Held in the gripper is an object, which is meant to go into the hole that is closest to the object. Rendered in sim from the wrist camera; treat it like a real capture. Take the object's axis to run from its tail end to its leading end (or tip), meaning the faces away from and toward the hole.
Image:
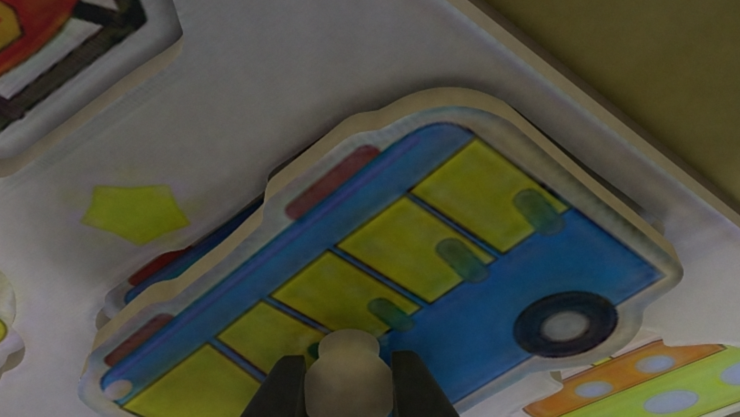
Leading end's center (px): (352, 333)
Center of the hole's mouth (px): (352, 295)
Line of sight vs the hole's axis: 59.0°
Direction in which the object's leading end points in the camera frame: [-0.05, -0.59, 0.81]
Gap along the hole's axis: 7 mm

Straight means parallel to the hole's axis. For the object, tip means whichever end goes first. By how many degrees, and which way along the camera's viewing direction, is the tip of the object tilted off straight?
9.1° away from the camera

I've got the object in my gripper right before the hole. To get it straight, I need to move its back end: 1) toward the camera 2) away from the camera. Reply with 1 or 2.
2

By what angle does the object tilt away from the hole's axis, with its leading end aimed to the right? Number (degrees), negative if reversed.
+0.2

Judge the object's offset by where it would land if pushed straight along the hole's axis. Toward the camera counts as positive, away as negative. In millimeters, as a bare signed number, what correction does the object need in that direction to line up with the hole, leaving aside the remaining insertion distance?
-3

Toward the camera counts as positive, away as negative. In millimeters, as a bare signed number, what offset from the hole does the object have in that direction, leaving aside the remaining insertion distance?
3
